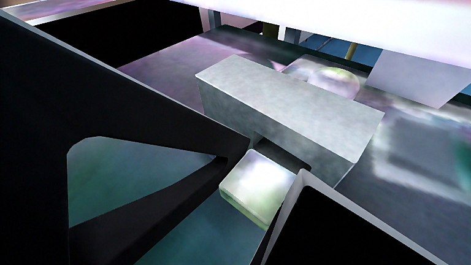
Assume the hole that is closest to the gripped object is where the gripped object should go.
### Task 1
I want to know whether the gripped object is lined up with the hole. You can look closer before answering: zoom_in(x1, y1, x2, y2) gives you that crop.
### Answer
zoom_in(220, 110, 340, 230)
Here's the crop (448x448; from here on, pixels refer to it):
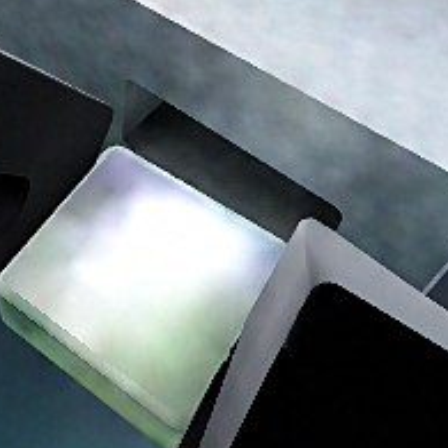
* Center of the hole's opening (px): (217, 171)

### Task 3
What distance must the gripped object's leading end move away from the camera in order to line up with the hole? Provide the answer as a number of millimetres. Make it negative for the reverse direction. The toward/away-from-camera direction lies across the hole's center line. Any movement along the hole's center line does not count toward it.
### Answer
-4.1
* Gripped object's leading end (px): (196, 208)

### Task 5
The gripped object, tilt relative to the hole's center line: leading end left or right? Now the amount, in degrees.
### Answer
Left, 5°

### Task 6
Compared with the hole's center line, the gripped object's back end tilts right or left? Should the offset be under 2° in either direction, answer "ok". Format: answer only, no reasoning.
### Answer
Right

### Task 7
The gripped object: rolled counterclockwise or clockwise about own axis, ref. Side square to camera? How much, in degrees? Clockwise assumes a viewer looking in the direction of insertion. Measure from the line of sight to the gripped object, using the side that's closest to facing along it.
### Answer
Counterclockwise, 11°
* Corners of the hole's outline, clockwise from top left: (125, 76), (345, 213), (314, 270), (122, 139)

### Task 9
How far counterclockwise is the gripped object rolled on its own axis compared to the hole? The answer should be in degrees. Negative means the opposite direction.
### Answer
-1
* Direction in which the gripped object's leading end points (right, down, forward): [0.62, -0.60, 0.51]

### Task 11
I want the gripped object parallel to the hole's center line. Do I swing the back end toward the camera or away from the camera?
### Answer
Away

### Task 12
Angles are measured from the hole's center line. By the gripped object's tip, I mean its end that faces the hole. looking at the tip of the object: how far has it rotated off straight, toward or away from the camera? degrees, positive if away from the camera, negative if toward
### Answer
+2°
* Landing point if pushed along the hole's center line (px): (212, 190)
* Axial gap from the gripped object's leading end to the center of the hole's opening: 3.5 mm
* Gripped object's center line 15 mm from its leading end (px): (125, 304)
